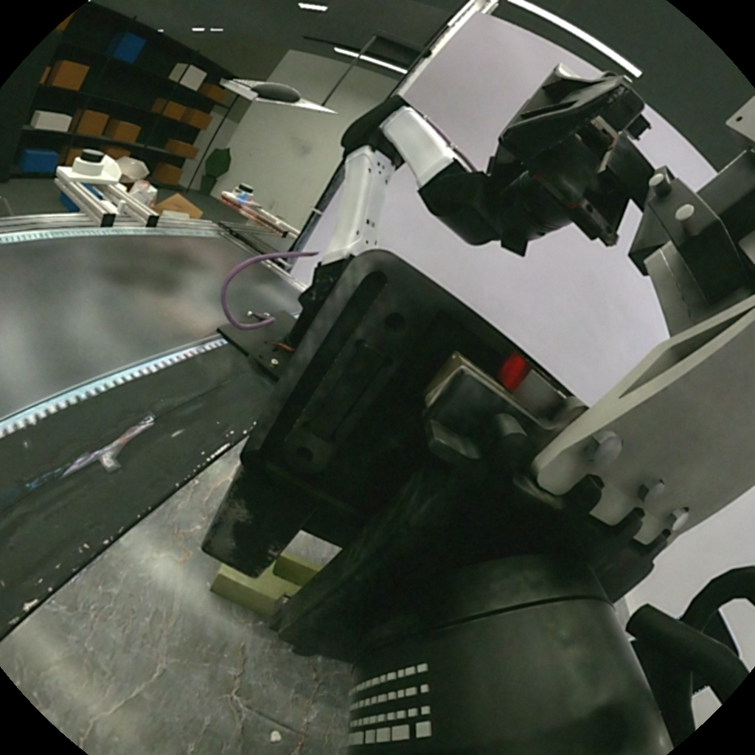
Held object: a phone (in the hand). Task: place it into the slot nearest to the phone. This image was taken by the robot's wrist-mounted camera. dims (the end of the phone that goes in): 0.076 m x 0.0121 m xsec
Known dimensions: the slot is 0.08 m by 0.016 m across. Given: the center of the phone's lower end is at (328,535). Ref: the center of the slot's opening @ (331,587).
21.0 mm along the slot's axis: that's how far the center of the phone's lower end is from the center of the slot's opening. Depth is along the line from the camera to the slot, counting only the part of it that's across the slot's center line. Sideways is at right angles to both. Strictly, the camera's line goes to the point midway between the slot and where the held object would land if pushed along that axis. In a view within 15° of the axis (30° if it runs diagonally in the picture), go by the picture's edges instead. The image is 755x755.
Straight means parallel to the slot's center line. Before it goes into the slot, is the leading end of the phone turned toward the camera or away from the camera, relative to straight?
away
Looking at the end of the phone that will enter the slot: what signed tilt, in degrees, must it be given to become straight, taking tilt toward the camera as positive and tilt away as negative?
7°
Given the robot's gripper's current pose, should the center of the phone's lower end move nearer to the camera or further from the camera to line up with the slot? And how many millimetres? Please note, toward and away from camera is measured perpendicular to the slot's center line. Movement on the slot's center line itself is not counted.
12.9 mm nearer
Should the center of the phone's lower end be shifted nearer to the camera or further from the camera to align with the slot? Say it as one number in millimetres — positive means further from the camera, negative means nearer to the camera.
-12.9
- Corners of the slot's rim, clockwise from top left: (278,553), (384,594), (382,614), (271,574)
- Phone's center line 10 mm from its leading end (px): (335,529)
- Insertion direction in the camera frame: [-0.53, 0.75, 0.39]
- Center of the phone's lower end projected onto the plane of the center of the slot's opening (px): (315,548)
